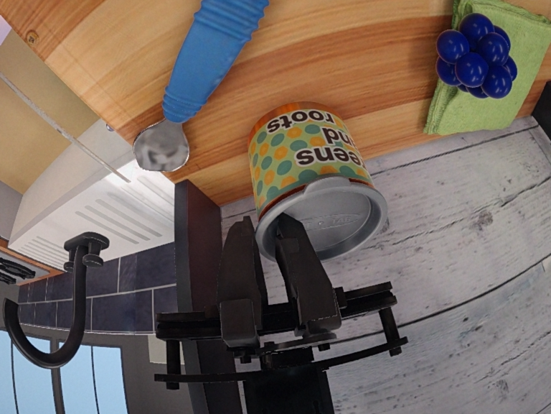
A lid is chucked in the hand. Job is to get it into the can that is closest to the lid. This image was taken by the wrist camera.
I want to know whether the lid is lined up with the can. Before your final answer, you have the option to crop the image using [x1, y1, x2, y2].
[160, 60, 410, 310]
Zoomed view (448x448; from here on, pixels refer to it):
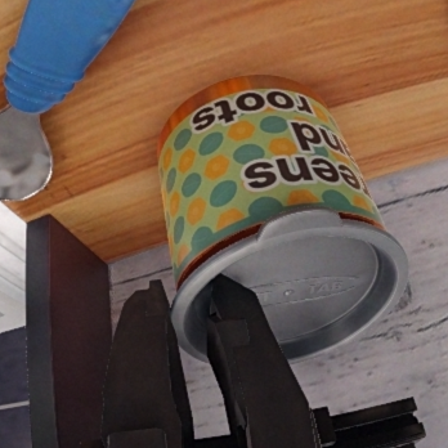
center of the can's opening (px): (286, 278)
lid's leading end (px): (288, 291)
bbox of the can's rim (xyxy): [180, 215, 387, 322]
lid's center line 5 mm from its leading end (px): (292, 306)
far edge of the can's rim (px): (295, 315)
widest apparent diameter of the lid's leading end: 196 px
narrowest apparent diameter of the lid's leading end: 110 px
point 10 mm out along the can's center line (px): (294, 310)
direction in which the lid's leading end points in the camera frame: [-0.14, -0.76, 0.63]
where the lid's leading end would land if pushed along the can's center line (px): (283, 273)
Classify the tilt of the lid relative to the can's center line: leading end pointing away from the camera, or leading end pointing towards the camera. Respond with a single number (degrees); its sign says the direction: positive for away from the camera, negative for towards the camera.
9
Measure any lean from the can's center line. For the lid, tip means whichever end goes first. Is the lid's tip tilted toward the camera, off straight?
No.
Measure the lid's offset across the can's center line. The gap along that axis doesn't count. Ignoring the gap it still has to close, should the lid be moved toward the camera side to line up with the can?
No
